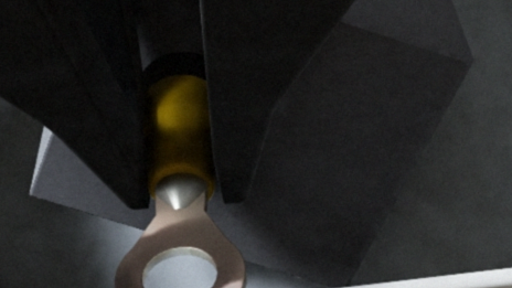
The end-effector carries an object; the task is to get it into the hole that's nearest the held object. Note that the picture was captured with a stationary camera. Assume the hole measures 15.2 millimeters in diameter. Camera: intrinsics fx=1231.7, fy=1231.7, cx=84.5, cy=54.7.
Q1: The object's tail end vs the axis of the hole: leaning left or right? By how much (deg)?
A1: right, 1°

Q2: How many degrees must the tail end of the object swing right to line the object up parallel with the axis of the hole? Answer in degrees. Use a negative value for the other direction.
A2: -1

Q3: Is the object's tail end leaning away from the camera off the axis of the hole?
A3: yes

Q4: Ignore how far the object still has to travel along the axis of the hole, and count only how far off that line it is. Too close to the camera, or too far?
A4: Too close.

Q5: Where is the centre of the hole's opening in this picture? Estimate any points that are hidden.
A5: [184, 92]

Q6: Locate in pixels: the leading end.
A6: [182, 105]

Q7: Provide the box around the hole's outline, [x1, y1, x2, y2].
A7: [136, 51, 232, 132]

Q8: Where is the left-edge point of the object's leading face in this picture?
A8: [142, 104]

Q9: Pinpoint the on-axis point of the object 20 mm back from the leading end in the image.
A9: [181, 193]

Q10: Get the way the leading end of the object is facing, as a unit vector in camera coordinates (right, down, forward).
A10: [0.07, -0.59, 0.81]

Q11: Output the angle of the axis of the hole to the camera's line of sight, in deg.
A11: 31°

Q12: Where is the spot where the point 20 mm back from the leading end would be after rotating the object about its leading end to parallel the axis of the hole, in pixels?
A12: [179, 181]

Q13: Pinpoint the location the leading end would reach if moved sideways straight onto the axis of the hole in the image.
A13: [183, 119]

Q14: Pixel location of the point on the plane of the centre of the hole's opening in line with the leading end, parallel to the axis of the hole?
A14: [183, 79]
